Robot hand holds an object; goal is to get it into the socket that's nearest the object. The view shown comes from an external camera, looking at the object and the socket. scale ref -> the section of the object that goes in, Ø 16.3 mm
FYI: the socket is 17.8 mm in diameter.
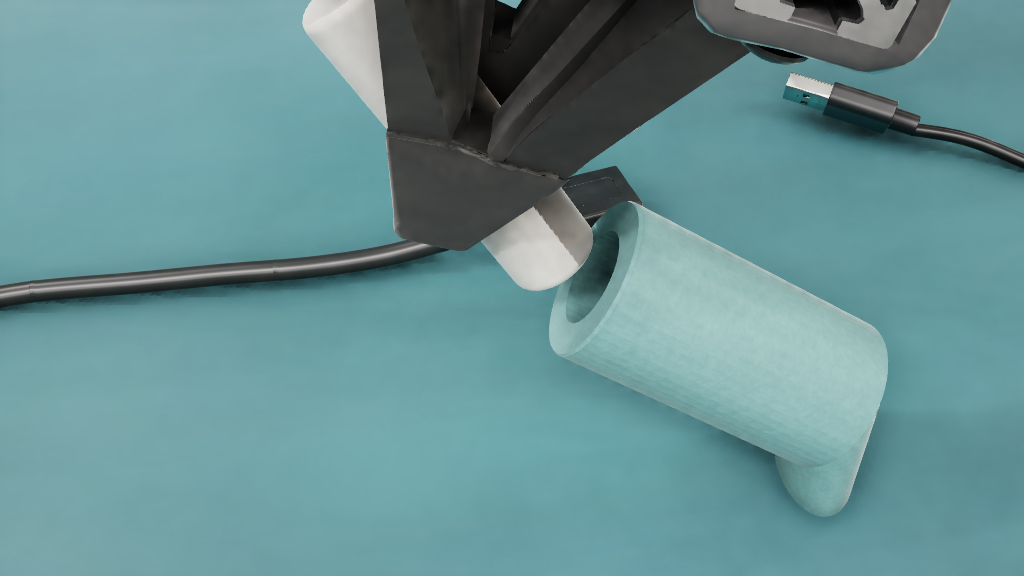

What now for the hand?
Swing the object's tail end 22 deg down in the image and 18 deg farther from the camera, pivoting on its leading end. Then push it straight in.
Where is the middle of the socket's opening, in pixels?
(591, 276)
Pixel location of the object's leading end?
(557, 260)
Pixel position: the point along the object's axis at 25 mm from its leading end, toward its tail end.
(476, 156)
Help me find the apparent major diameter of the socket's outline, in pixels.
101
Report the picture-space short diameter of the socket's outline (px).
34
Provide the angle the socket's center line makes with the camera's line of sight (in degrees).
70
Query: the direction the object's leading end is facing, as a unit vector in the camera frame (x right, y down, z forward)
[0.54, 0.65, 0.54]
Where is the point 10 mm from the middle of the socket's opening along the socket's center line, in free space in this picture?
(542, 252)
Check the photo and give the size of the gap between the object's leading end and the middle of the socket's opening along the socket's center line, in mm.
6.9
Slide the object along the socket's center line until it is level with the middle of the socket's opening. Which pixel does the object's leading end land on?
(590, 276)
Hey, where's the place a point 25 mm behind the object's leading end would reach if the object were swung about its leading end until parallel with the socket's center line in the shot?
(427, 197)
